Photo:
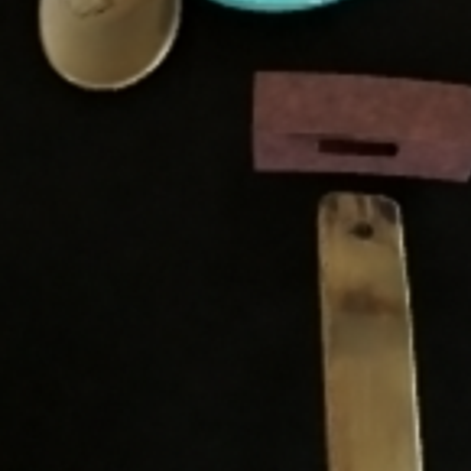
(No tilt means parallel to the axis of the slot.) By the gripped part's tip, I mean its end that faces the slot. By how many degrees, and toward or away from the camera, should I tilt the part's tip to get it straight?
14 degrees, toward the camera.
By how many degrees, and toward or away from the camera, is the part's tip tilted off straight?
14 degrees, away from the camera.
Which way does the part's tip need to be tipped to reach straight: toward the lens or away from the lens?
Toward the lens, by 14°.
